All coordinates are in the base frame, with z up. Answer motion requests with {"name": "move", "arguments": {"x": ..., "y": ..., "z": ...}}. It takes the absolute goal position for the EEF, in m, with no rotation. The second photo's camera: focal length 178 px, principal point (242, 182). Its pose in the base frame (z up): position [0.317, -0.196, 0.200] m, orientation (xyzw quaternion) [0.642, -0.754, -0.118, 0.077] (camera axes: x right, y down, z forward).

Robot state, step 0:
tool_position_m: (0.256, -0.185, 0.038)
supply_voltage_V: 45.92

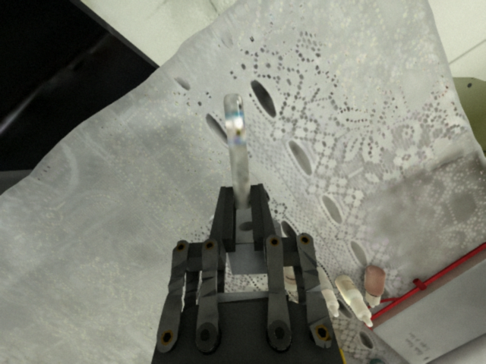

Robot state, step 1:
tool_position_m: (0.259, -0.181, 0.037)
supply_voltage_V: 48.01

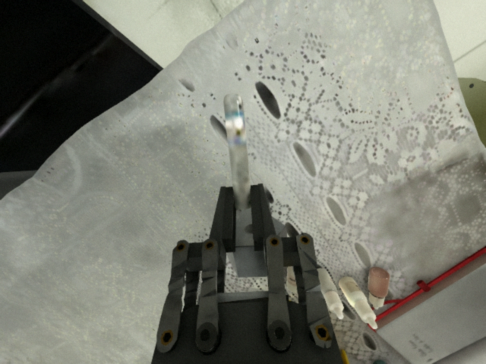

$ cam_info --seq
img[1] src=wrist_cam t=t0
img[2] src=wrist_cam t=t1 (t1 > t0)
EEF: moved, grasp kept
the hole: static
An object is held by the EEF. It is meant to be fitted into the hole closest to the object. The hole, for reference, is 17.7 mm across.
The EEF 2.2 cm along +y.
{"name": "move", "arguments": {"x": 0.259, "y": -0.159, "z": 0.037}}

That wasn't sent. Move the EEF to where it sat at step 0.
{"name": "move", "arguments": {"x": 0.256, "y": -0.185, "z": 0.038}}
